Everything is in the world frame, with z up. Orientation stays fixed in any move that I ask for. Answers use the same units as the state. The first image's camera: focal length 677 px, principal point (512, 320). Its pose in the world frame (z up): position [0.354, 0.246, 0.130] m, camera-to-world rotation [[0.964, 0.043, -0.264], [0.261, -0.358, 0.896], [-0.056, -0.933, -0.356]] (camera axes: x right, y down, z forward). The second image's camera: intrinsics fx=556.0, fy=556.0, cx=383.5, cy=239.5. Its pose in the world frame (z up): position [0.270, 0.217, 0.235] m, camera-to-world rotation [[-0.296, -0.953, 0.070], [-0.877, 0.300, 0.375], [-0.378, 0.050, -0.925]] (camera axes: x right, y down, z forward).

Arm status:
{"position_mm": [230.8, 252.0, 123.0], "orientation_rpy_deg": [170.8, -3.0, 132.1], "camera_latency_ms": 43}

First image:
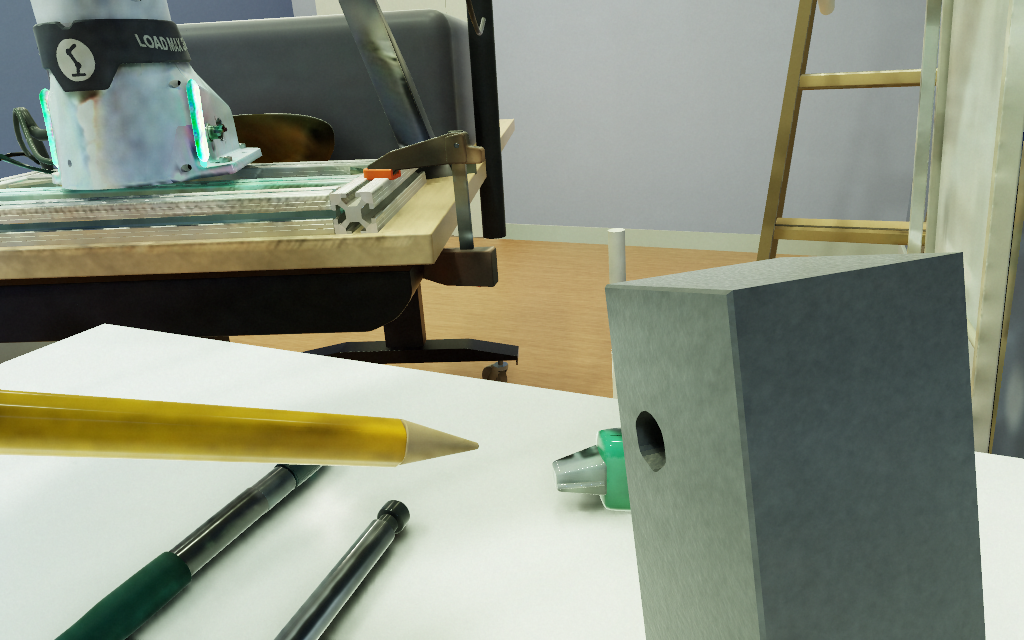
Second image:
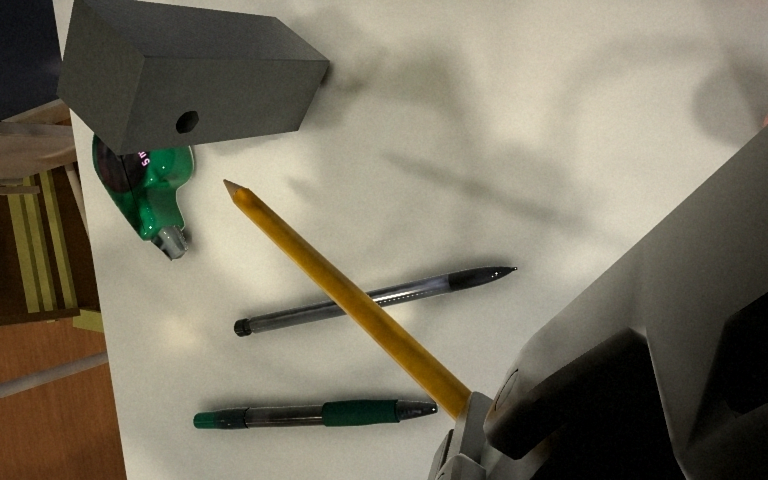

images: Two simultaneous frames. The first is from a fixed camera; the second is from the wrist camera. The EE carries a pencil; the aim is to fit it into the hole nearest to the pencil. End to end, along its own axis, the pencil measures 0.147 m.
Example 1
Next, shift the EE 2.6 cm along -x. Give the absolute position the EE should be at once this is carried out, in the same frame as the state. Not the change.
[204.8, 252.0, 123.0]
